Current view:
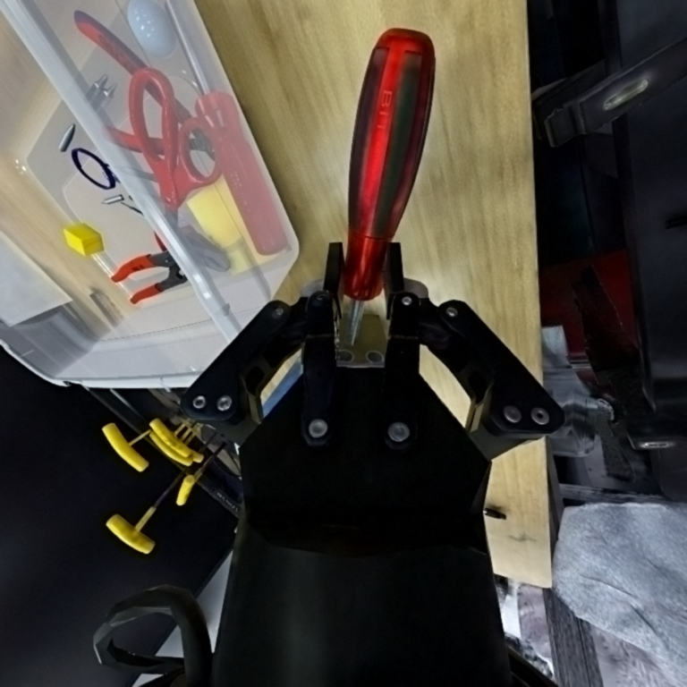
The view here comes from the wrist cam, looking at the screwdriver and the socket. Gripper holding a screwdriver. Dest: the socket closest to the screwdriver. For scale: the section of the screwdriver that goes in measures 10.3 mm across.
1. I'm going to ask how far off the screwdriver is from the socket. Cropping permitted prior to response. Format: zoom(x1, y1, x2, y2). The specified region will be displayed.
zoom(310, 280, 410, 380)
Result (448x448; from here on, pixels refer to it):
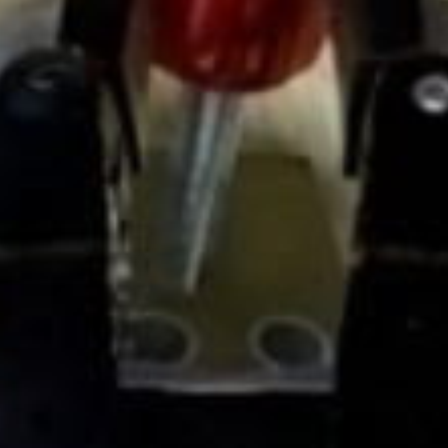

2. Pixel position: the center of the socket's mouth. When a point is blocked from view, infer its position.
[156, 340]

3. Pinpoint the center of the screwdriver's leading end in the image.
[178, 275]

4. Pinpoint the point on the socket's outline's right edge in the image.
[189, 347]

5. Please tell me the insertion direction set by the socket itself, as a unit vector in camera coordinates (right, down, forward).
[-0.13, 0.73, 0.67]

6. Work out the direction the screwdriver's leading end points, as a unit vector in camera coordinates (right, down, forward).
[-0.11, 0.68, 0.72]

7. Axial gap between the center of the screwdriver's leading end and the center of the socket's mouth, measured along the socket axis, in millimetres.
11 mm

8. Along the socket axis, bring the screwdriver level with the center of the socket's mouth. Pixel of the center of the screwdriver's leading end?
[169, 318]

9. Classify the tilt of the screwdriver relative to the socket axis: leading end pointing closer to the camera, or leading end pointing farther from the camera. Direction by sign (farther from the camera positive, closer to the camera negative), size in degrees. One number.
4

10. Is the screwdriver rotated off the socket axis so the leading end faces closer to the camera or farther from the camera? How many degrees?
farther, 4 deg

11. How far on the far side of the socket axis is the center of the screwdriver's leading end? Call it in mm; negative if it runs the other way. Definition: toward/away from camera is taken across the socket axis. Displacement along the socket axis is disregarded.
7
